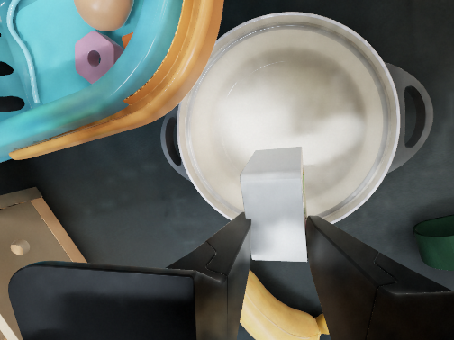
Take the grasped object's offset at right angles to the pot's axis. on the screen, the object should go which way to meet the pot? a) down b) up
b
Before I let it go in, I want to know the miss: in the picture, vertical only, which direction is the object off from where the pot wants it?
Down
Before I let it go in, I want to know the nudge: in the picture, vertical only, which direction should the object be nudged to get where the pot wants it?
Up
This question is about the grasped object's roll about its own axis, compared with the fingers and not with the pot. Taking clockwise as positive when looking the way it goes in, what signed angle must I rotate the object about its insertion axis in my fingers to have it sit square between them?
9°
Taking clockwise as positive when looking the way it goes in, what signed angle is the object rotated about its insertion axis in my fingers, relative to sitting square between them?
-9°
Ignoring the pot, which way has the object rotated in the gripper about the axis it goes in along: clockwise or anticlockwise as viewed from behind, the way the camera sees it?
anticlockwise
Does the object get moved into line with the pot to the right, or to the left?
left
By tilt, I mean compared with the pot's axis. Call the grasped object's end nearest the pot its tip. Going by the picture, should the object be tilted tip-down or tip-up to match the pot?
tip-down
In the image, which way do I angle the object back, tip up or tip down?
Tip down
